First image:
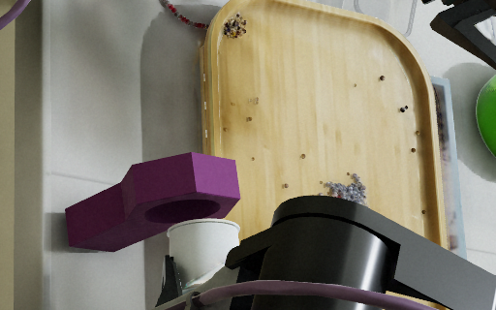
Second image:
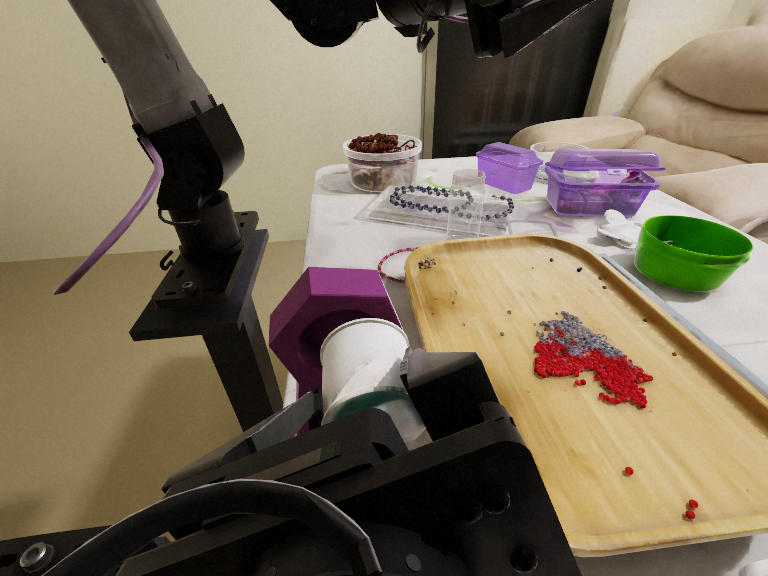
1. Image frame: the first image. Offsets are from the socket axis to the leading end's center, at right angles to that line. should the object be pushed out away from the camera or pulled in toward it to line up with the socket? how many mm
pulled in toward the camera, 1.4 mm
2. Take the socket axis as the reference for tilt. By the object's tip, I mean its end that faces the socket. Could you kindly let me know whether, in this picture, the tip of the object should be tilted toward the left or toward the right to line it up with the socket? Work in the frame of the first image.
The tip should be tilted toward the left.
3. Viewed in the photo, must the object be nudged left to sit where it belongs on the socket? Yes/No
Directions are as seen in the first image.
Yes
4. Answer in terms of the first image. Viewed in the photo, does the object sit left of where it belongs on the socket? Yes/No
No
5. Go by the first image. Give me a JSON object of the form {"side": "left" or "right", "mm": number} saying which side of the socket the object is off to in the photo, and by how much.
{"side": "right", "mm": 12.4}
